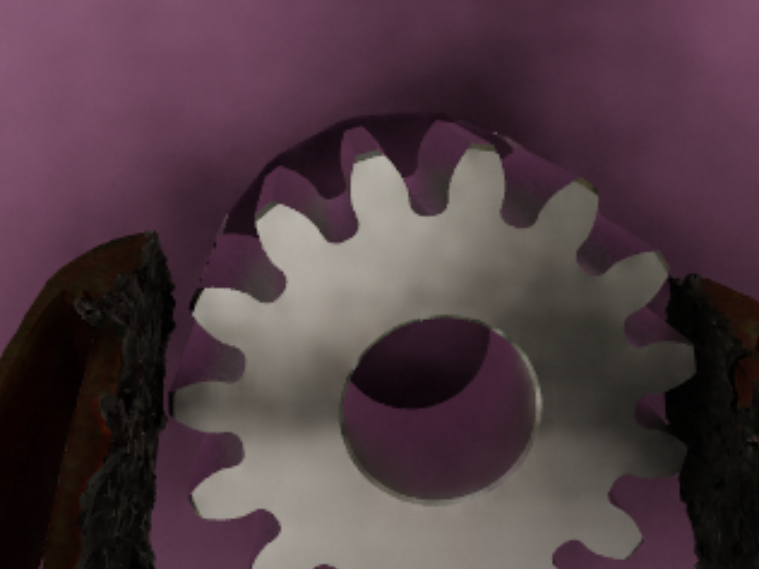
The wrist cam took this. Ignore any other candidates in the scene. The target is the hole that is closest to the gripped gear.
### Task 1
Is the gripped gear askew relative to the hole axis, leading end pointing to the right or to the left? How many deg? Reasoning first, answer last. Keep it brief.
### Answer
Leading end at (412, 334)
20 mm back along its center line: (434, 394)
If it were straight, that would be at (430, 389)
The difference has a component of 3.7 px to the right
At about 12.2 px/mm, that's 3.7 / 12.2 = 0.3 mm
Its back end leans asin(0.3 / 20) = 1° that way, so its leading end points to the left
Answer: Left, 1 degree

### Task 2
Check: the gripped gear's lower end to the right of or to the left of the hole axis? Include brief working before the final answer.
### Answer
Leading end at (412, 334), hole at (405, 314)
Gap along the axis ≈ 19.7 mm
Pushed straight in, it lands at (399, 295)
Its miss has a component of 6.0 px to the left
Scale that way ≈ 8.7 px/mm
Offset = 6.0 / 8.7 = 0.7 mm
Answer: Left

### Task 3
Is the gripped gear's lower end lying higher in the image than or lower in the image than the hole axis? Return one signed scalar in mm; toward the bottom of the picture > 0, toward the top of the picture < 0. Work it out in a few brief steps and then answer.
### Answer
Leading end at (412, 334), hole at (405, 314)
Gap along the axis ≈ 19.7 mm
Pushed straight in, it lands at (399, 295)
Its miss has a component of 19.1 px toward the top of the picture
Scale that way ≈ 8.49 px/mm
Offset = 19.1 / 8.49 = 2.2 mm
Answer: -2.2

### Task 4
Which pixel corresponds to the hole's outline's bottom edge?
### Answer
(403, 504)

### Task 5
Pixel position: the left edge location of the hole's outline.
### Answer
(200, 314)

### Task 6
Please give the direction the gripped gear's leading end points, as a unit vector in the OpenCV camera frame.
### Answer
[-0.05, -0.05, 1.00]

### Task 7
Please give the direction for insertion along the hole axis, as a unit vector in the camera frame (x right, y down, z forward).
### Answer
[-0.03, -0.03, 1.00]
